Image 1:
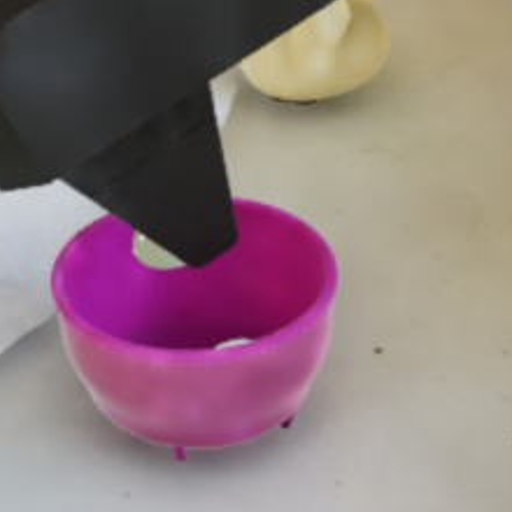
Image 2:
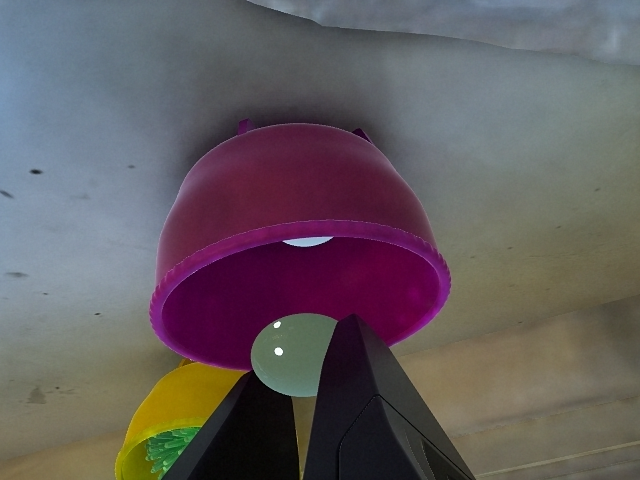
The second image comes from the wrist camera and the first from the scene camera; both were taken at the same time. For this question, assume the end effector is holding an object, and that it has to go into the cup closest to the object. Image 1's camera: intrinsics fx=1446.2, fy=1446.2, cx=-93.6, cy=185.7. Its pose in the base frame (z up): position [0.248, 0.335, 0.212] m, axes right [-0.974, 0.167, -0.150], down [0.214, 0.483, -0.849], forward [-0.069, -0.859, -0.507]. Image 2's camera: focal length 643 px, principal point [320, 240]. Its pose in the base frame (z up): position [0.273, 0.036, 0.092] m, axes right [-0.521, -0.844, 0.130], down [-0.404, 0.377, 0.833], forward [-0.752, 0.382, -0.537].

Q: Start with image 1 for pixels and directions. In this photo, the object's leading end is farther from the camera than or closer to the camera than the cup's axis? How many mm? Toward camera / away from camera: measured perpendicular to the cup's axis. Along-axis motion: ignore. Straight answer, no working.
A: 0 mm

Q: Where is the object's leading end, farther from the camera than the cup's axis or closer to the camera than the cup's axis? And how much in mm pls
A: 0 mm

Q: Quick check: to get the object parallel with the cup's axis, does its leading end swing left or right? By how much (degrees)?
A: 19° left
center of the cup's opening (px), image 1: [191, 268]
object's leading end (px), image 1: [185, 243]
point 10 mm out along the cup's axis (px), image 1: [188, 228]
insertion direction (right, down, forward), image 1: [0.15, 0.85, 0.51]
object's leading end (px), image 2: [304, 344]
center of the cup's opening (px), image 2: [304, 315]
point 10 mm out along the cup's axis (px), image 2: [310, 362]
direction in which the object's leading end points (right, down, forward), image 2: [-0.06, -0.62, 0.79]
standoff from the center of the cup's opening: 6 mm
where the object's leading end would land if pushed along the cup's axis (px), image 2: [300, 313]
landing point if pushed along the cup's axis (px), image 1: [187, 269]

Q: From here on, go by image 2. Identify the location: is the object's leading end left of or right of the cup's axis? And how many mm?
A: 1 mm left

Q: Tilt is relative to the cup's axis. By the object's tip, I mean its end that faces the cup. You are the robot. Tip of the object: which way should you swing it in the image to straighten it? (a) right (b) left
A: b
